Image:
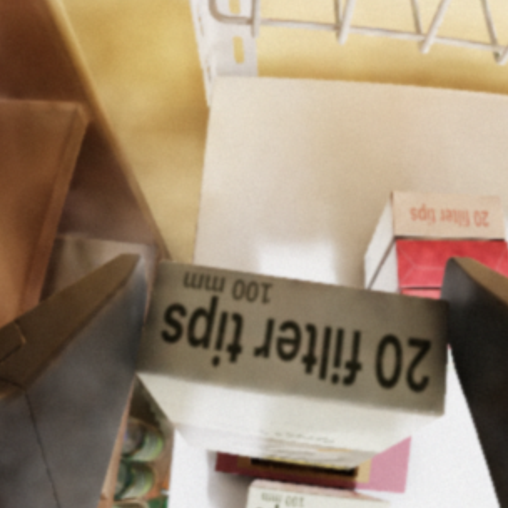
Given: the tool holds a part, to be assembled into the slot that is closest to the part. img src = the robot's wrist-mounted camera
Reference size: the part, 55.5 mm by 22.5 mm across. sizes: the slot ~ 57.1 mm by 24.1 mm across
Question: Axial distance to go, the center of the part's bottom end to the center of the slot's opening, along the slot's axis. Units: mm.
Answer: Hard to tell from nearly end-on: about 84 to 116 mm. A side view would settle it.
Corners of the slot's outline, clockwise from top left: (255, 418), (363, 431), (357, 477), (248, 463)
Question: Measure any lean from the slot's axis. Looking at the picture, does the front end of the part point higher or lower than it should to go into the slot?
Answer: lower
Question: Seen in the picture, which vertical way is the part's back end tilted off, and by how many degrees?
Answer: Up, 5°
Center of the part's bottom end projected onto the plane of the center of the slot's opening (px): (272, 440)
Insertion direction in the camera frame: [0.07, 0.36, 0.93]
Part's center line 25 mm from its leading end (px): (277, 414)
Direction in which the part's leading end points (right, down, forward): [0.03, 0.45, 0.89]
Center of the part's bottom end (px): (274, 427)
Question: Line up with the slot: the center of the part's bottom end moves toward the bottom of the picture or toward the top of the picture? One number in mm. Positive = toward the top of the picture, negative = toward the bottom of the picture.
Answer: -4.5
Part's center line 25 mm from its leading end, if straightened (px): (274, 422)
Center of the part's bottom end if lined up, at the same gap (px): (326, 439)
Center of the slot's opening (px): (306, 448)
